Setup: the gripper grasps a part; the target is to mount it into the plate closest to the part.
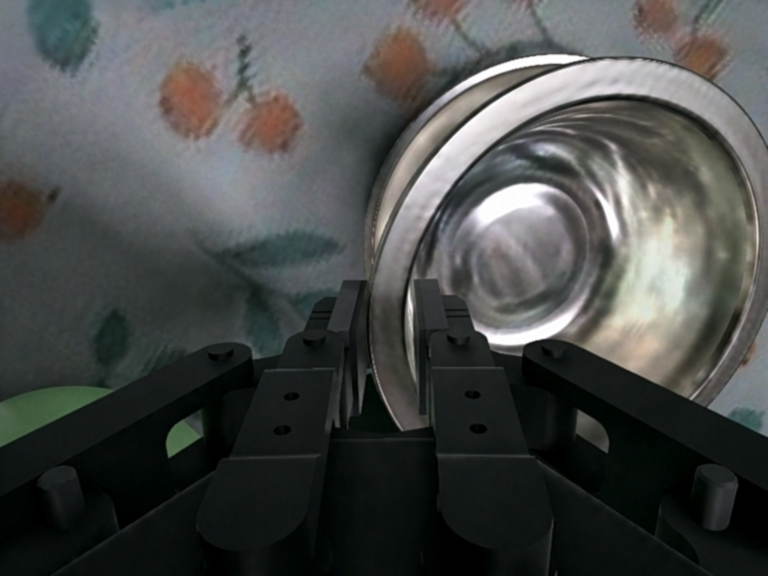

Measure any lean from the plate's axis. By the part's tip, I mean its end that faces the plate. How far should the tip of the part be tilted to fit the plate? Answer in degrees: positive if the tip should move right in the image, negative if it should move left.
+8°
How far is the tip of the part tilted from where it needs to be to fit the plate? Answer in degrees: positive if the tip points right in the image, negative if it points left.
-8°
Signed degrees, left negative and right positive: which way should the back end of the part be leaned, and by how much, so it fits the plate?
-8°
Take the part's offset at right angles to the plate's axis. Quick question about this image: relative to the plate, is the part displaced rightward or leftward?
It's displaced leftward.
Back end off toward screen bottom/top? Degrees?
Toward screen bottom, 3°
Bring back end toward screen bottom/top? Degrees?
Toward screen top, 3°
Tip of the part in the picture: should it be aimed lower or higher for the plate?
lower
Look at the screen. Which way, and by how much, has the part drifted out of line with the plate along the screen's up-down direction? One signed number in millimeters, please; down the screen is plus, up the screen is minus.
+1 mm
